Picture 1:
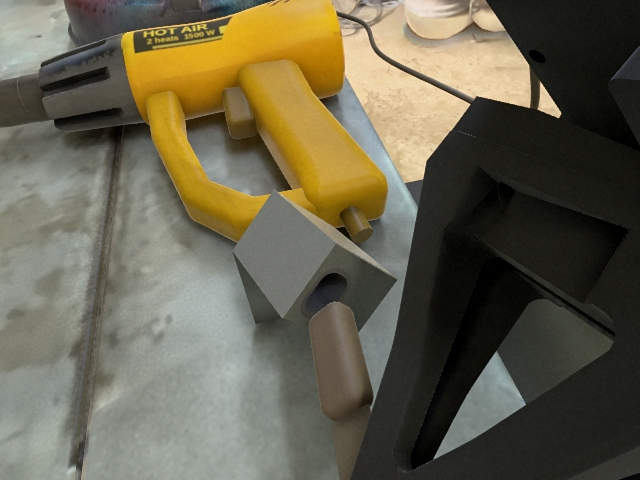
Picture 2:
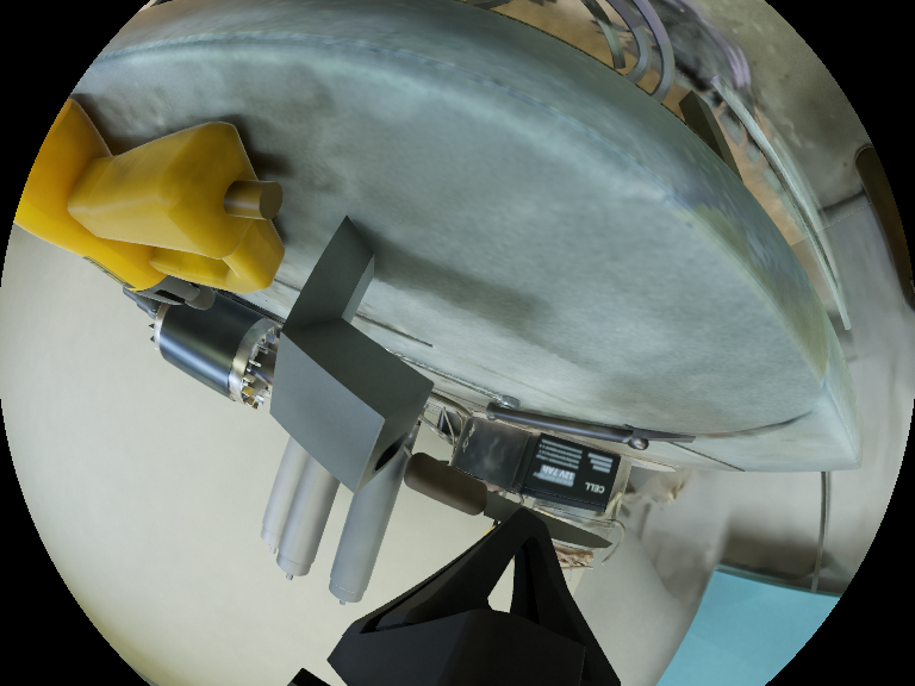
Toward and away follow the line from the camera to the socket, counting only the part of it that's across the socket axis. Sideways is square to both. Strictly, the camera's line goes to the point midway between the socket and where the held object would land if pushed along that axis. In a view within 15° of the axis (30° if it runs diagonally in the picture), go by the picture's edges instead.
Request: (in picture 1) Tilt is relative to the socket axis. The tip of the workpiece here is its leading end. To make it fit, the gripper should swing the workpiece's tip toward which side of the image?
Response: Left
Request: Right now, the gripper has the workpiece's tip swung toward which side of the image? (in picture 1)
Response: Right
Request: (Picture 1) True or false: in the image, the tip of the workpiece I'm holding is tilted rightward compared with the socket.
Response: True
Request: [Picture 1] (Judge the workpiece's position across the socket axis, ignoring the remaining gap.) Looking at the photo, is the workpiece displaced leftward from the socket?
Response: Yes
